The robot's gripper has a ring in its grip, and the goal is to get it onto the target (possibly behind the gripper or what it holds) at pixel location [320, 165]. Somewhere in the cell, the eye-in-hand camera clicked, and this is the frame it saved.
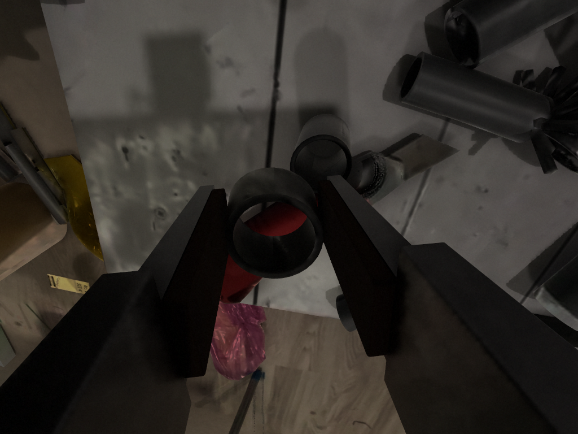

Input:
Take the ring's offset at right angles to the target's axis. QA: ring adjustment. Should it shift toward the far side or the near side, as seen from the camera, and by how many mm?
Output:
Near side, 2.1 mm
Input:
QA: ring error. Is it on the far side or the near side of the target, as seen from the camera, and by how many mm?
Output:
Far side, 2.1 mm
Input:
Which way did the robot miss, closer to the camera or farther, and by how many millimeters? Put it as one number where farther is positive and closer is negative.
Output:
+2.1 mm
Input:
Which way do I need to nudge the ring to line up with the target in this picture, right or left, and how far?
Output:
Right, 13.9 mm
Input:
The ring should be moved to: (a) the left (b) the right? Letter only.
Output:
b
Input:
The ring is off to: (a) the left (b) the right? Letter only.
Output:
a
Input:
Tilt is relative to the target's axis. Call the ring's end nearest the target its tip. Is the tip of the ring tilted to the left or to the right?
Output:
The tip is tilted to the left.
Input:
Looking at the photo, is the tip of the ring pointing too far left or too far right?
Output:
It's pointing too far left.
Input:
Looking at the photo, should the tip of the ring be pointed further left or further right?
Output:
It should be pointed further right.
